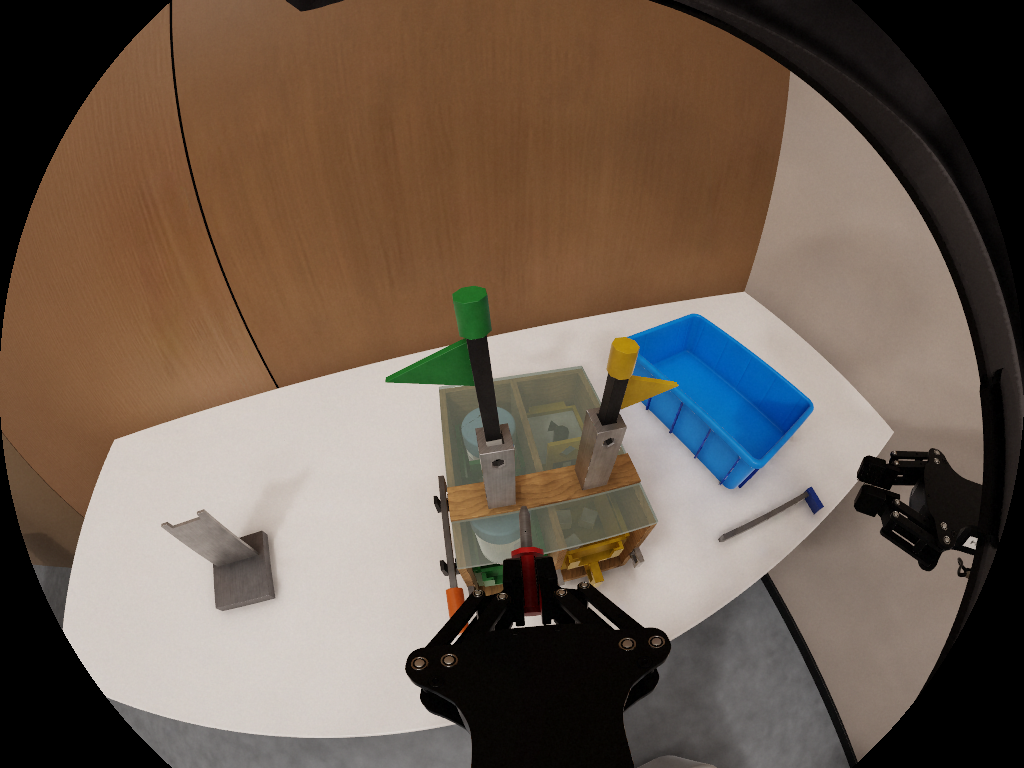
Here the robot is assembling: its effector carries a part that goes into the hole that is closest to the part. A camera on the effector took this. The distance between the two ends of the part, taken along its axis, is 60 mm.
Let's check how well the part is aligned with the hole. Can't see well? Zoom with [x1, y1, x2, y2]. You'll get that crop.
[450, 420, 600, 570]
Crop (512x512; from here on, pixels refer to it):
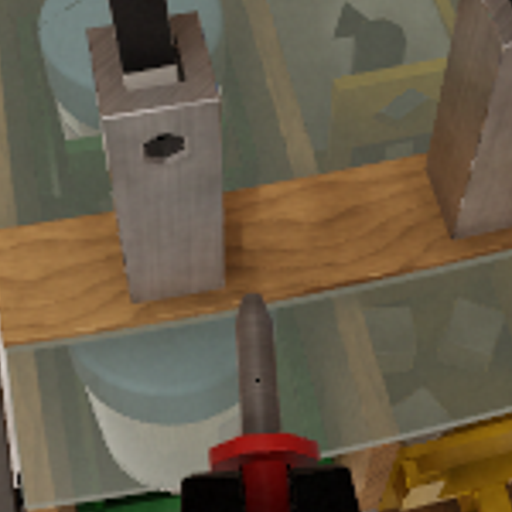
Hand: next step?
Tilt the part's tail end 9° right, pivoting on its leading end. Move the part 8.5 mm left and 2.6 mm toward the camera. Then guide it straight in.
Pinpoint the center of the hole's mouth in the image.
(164, 149)
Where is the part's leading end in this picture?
(251, 296)
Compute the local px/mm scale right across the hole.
5.8
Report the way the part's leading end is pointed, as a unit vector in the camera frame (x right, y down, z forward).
[-0.04, -0.67, 0.74]
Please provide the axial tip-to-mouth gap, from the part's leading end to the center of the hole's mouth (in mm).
30.1 mm
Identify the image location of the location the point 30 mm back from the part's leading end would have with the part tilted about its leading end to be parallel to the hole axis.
(294, 467)
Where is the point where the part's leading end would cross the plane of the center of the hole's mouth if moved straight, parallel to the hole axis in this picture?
(214, 146)
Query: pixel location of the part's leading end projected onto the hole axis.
(197, 301)
